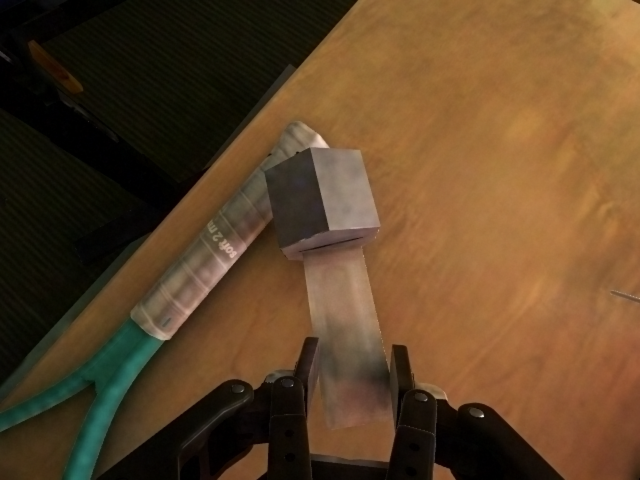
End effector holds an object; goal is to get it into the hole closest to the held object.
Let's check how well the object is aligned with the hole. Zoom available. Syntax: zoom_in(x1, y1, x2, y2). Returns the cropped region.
zoom_in(210, 180, 490, 460)
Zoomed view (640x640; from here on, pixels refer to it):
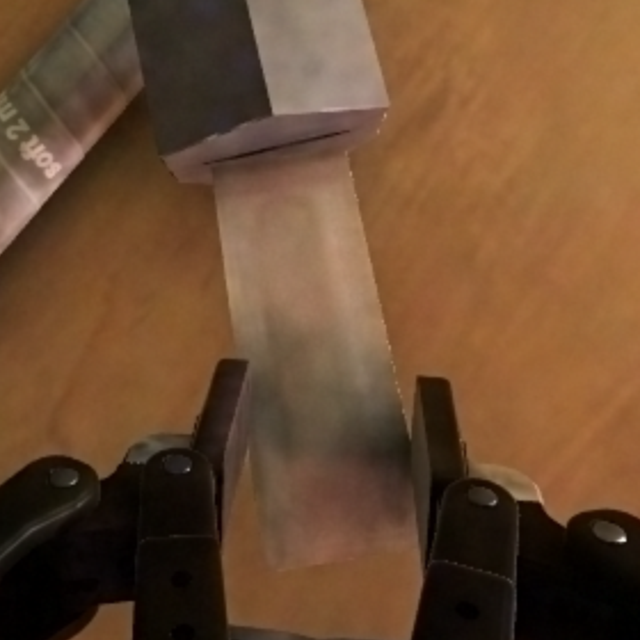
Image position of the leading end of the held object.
(277,156)
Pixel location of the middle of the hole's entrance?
(276,147)
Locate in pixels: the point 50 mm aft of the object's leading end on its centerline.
(311,344)
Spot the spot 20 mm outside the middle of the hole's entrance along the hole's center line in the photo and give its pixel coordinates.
(293,221)
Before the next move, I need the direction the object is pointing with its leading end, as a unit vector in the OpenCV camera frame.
[-0.14, -0.87, 0.47]
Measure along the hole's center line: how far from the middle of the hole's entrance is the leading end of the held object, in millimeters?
2.5 mm
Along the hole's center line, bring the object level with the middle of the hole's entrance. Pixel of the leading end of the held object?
(275,147)
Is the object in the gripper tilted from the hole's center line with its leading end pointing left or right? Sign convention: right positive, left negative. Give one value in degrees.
+2.8
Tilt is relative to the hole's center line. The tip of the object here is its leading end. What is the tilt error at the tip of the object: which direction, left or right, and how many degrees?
Right, 2.8°
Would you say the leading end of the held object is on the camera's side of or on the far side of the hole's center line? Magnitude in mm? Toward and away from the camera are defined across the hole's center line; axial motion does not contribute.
Unclear from this view: probably between 3.0 mm to the camera's side and 9.0 mm to the far side. I'd look again from closer, or from another side.
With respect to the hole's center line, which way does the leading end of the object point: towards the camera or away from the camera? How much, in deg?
Away, 14.6°
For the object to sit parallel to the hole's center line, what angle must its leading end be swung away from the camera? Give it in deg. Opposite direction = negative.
-14.6
